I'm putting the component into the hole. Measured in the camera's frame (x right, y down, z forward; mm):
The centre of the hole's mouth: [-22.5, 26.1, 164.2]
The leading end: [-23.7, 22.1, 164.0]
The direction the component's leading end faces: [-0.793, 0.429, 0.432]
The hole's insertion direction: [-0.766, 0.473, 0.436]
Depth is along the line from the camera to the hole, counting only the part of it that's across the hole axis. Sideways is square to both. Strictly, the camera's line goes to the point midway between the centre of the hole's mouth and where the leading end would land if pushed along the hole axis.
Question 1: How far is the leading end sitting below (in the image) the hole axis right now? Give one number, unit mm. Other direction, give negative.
-4.0
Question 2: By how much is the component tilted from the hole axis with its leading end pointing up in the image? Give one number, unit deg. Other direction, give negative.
3
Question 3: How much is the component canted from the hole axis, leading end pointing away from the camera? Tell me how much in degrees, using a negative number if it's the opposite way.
0
